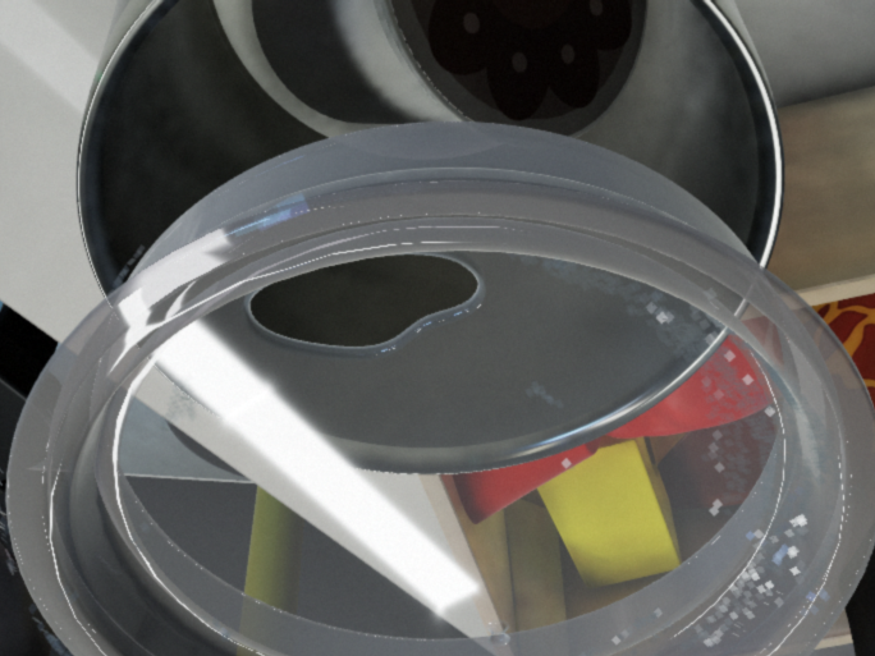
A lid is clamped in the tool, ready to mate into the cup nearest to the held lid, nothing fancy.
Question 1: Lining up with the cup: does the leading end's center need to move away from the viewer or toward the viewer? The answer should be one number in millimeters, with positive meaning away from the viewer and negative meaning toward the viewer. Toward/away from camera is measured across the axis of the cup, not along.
-9.1

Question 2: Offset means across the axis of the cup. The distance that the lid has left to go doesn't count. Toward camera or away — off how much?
9.1 mm away from the camera.

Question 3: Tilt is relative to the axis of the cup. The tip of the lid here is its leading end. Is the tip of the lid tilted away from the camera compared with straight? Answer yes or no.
yes

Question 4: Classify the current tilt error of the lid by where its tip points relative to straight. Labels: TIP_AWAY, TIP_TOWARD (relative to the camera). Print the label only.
TIP_AWAY

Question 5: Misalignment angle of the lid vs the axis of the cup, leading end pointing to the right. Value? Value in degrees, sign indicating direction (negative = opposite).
1

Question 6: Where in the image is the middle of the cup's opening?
(439, 246)

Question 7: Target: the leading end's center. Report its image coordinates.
(447, 433)

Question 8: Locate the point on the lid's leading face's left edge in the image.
(99, 450)

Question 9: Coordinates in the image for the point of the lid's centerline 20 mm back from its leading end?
(451, 586)

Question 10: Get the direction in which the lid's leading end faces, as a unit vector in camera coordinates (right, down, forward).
[-0.05, -0.63, 0.77]

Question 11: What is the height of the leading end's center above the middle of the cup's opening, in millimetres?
20.5 mm

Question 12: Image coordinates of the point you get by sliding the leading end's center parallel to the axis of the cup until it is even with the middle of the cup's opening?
(440, 308)
